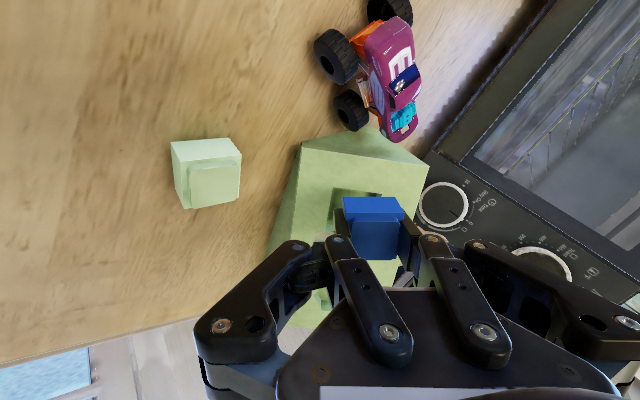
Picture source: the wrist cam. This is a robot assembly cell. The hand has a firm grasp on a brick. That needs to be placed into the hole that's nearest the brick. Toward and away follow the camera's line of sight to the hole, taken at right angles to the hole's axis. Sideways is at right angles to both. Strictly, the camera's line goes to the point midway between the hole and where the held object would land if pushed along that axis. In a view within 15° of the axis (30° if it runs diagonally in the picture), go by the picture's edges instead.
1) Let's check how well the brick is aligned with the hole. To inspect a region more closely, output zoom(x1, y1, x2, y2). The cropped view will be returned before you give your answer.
zoom(320, 150, 450, 280)
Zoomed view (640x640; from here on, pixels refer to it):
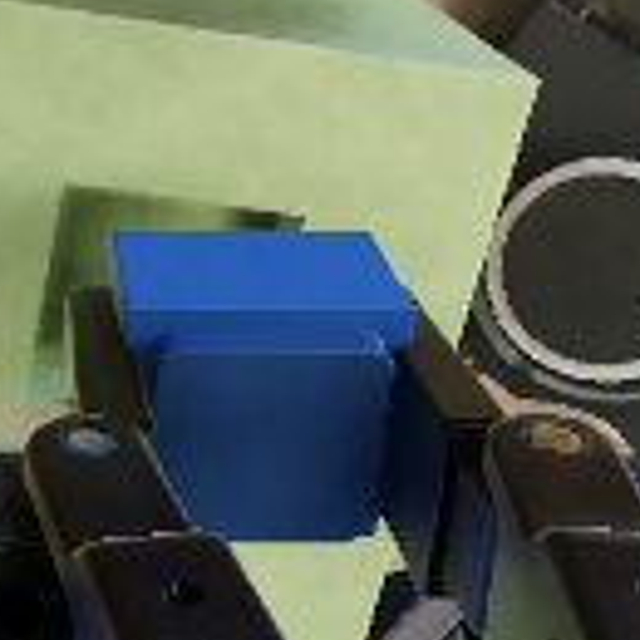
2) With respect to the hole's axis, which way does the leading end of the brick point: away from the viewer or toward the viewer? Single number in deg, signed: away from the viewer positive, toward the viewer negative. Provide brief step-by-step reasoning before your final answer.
If it were straight, the brick would be seen about 28° from end-on
It's seen about 33° from end-on
Its rear end leans 33 - 28 = 5° away from the viewer, so its leading end points toward the viewer
Answer: -5
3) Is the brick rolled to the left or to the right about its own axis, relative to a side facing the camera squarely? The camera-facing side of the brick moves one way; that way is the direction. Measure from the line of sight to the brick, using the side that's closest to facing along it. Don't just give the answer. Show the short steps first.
Across its leading end, its midline runs from x=105, y=341 to x=354, y=342
Square to the camera, that would run from x=111, y=377 to x=352, y=304
So it's rolled about 20° to the right
Answer: right
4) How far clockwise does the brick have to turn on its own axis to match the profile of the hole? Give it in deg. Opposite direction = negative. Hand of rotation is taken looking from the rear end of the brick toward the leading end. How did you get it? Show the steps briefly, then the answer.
Across its leading end, its midline runs from x=105, y=341 to x=354, y=342
Matched to the hole, that would run from x=107, y=326 to x=350, y=357
So it's rolled about 8° anticlockwise
Answer: 8
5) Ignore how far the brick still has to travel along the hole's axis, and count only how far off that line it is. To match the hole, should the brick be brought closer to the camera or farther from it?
Farther
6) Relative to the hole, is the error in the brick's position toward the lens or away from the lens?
Toward the lens
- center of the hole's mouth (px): x=161, y=311
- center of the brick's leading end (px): x=230, y=341
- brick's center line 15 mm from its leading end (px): x=251, y=407
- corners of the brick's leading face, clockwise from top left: x=111, y=229, x=371, y=229, x=338, y=444, x=100, y=444
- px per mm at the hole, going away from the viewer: 6.1
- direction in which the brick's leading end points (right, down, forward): [-0.01, -0.46, 0.89]
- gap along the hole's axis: 25.7 mm
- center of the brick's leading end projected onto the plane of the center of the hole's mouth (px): x=199, y=264
